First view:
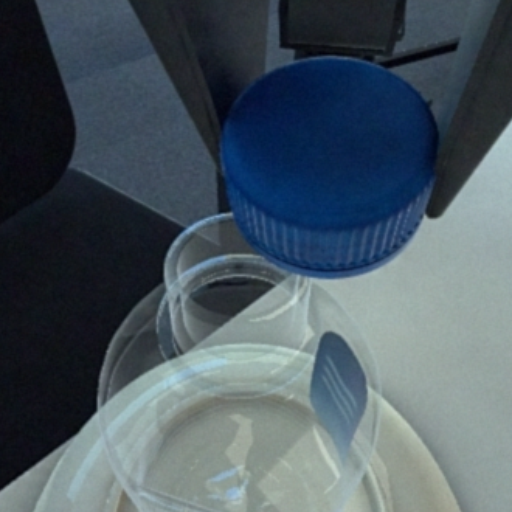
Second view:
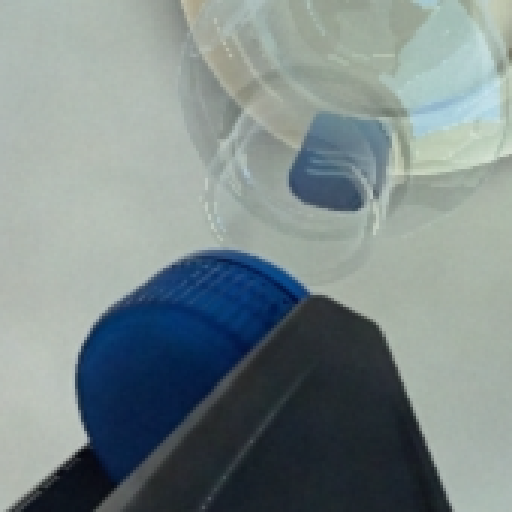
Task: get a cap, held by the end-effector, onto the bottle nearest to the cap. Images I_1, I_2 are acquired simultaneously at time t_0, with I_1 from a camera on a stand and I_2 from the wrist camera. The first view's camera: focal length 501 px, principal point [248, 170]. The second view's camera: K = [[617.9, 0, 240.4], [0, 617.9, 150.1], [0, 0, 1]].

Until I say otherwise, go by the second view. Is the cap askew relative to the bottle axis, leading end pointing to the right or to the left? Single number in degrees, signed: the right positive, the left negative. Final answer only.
+15
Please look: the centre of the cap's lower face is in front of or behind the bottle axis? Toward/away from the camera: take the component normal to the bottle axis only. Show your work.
The second view: leading end at [241, 358], bottle at [287, 213]
The first view: leading end at [325, 190], bottle at [238, 262]
Let g be the gap along the axis, d the offset away from the second view's camera, and s the offset to the right in the second view
s ≈ 1.5 mm
In the second view it looks 20.5 mm out along the axis: 0.59 g + 0.8 d - 0.01 s = 20.5
In the first view it looks 14.7 mm across the axis (right is positive): 0.99 d - 0.11 s = 14.7
Solving: g = 14.4 mm, d = 15.0 mm
Answer: Behind
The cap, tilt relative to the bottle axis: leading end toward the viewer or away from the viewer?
Away
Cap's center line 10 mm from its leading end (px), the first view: [326, 154]
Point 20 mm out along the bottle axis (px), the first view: [237, 177]
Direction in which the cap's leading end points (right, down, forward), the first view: [0.10, 0.58, 0.81]
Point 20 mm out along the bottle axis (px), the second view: [248, 308]
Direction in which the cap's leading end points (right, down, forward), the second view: [0.48, -0.24, 0.85]
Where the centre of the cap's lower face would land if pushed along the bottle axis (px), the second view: [268, 289]
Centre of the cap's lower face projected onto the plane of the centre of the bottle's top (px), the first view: [317, 248]
